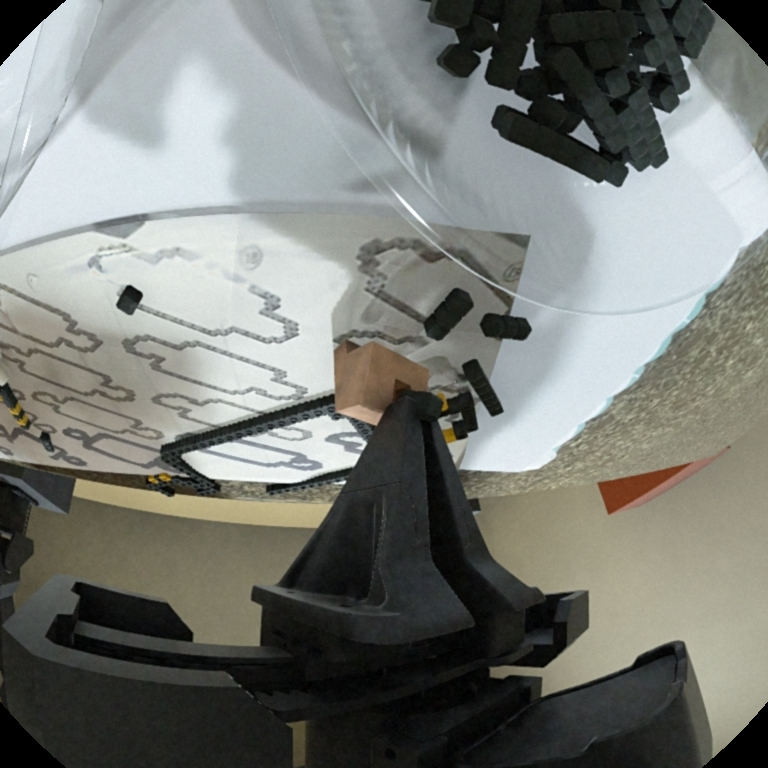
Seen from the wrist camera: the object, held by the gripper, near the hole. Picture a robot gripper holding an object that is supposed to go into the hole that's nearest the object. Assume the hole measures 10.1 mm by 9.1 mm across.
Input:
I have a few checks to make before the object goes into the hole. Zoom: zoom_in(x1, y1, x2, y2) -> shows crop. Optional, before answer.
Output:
zoom_in(370, 360, 470, 460)
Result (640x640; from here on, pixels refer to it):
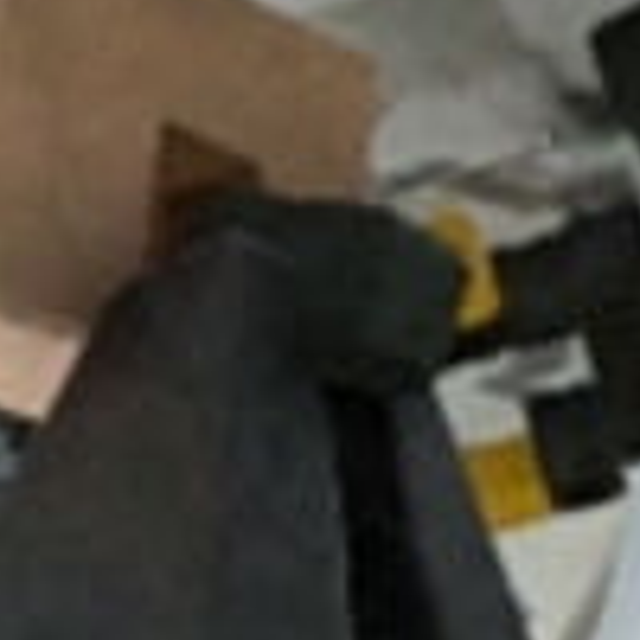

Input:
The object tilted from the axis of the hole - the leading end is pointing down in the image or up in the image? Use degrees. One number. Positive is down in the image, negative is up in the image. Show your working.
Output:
Leading end at (223, 281)
10 mm back along its center line: (346, 297)
If it were straight, that would be at (348, 249)
The difference has a component of 45.7 px down in the image
At about 18.71 px/mm, that's 45.7 / 18.71 = 2.4 mm
Its rear end leans asin(2.4 / 10) = 14° that way, so its leading end points up in the image
Answer: -14

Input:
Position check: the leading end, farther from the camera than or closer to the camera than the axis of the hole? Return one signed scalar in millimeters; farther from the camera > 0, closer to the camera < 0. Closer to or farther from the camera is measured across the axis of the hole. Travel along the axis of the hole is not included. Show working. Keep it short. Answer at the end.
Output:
Leading end at (223, 281), hole at (209, 223)
Gap along the axis ≈ 2.3 mm
Pushed straight in, it lands at (196, 288)
Its miss has a component of 28.9 px closer to the camera
Scale that way ≈ 12.59 px/mm
Offset = 28.9 / 12.59 = 2.3 mm
Answer: -2.3

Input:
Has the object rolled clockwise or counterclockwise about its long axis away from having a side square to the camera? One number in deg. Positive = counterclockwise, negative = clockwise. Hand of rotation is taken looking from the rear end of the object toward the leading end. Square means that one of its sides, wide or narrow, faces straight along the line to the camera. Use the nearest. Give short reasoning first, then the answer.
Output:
Across its leading end, its midline runs from (200, 351) to (247, 212)
Square to the camera, that would run from (213, 355) to (233, 207)
So it's rolled about 15° clockwise
Answer: -15

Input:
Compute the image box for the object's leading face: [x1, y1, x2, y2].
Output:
[155, 190, 280, 366]

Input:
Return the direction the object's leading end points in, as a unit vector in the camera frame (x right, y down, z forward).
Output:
[-0.61, -0.04, 0.79]

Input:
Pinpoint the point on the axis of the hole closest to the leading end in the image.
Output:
(236, 216)
